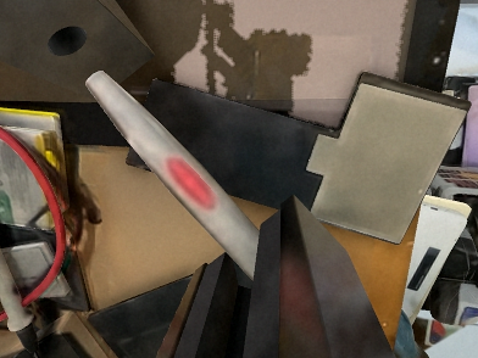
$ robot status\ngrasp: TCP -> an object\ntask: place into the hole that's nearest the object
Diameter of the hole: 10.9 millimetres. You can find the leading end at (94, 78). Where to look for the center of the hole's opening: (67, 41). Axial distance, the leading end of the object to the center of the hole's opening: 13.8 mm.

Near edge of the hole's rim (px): (59, 29)
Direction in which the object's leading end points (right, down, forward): [-0.67, -0.74, 0.00]
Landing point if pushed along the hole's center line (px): (69, 40)
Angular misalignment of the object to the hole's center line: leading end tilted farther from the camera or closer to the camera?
Closer
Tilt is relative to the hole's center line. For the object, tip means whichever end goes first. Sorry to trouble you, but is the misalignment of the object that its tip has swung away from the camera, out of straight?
No
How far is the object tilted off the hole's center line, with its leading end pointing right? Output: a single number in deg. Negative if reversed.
-8
